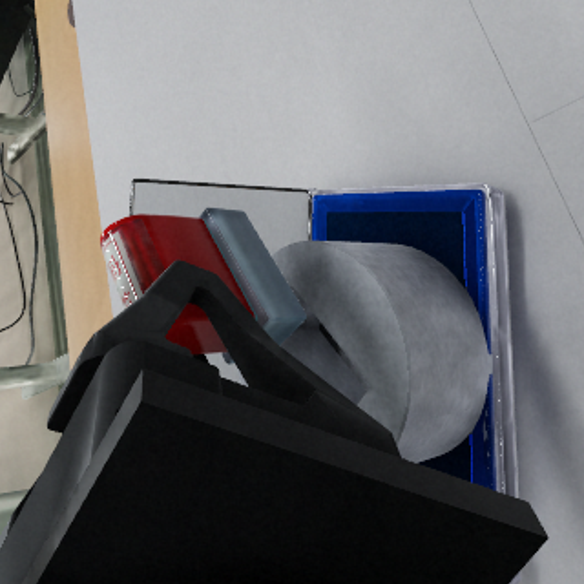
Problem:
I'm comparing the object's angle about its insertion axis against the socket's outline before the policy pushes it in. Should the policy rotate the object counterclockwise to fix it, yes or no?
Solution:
Yes.
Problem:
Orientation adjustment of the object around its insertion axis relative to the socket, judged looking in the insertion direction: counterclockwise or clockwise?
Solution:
counterclockwise
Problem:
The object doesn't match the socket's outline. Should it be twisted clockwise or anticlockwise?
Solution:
anticlockwise
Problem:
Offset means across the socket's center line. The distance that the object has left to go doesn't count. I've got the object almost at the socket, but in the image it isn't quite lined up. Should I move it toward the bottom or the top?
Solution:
bottom
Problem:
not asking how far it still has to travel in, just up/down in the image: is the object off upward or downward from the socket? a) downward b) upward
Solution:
b
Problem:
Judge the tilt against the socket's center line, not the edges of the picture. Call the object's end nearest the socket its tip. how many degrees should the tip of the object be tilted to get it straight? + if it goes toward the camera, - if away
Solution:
+3°
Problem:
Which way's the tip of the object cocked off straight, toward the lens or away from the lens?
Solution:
Away
